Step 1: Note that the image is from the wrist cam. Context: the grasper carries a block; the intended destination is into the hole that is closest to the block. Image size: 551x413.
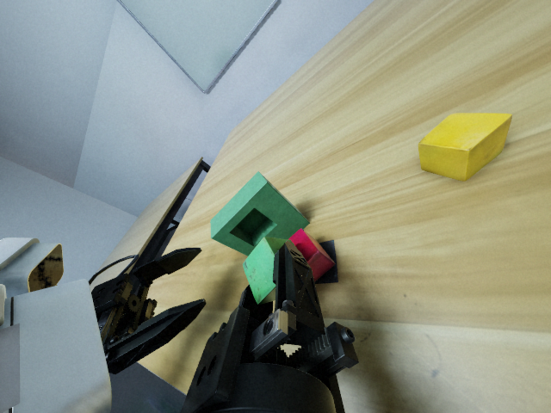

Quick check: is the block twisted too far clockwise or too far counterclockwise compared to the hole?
counterclockwise

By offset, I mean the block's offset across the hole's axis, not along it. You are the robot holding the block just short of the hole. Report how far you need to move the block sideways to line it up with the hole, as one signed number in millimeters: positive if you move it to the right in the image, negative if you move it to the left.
-4 mm

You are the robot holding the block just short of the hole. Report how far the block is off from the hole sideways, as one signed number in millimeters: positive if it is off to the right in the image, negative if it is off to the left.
+4 mm

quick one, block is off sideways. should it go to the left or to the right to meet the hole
to the left

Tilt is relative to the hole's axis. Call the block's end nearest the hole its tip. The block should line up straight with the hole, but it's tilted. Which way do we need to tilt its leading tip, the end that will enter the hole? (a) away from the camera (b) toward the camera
a

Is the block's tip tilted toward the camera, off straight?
Yes.

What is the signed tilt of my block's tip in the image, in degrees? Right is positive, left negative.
-5.3°

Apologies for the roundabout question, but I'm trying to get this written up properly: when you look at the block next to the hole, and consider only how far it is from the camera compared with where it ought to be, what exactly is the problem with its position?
It's too close to the camera
